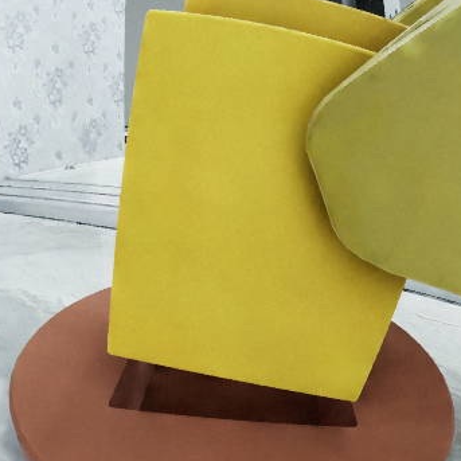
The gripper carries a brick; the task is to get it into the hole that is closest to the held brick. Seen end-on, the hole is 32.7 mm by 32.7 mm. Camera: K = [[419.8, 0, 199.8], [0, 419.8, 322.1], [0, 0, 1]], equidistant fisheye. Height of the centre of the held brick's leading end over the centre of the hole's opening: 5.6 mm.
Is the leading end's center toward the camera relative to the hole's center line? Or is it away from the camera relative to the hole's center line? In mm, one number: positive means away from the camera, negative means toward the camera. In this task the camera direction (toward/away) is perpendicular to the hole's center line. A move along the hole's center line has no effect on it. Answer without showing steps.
0

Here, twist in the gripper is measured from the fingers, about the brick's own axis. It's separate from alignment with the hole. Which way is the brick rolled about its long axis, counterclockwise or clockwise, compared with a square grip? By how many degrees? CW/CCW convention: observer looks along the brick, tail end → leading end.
1 degree counterclockwise

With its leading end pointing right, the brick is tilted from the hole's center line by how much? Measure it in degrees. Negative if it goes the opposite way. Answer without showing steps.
-7

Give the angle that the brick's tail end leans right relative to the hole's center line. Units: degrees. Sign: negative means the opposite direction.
7

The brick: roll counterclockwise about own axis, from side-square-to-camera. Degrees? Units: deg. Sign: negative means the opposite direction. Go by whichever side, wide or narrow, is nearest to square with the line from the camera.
4

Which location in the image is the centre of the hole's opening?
(237, 351)

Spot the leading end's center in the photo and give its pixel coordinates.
(238, 319)

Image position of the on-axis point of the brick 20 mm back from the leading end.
(268, 190)

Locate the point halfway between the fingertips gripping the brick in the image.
(296, 175)

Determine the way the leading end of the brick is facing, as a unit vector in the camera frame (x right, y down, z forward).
[-0.16, 0.86, 0.48]

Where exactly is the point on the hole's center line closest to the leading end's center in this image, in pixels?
(240, 320)

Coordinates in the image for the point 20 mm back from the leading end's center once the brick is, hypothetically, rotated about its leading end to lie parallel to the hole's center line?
(249, 187)

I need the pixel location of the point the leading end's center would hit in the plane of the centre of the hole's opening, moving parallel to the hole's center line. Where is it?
(236, 351)
